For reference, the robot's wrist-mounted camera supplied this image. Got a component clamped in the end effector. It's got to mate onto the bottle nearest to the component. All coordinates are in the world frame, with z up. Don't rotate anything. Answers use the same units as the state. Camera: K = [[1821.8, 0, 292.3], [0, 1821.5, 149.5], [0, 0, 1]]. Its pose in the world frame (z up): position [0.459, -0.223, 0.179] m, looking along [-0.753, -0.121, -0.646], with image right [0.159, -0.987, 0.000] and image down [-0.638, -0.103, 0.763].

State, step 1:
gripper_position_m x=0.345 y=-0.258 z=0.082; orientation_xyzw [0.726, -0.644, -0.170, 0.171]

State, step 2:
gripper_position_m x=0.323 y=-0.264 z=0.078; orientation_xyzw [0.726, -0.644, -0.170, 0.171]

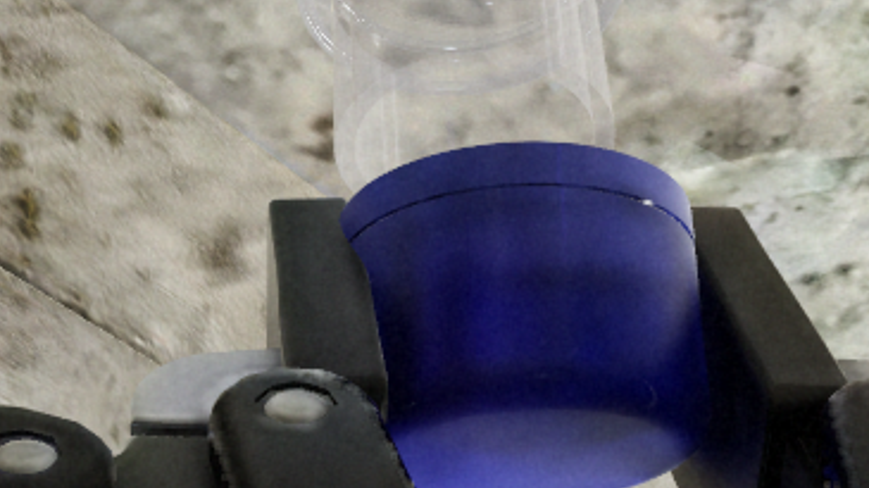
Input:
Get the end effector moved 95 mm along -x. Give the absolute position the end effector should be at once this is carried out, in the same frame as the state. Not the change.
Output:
x=0.228 y=-0.264 z=0.078
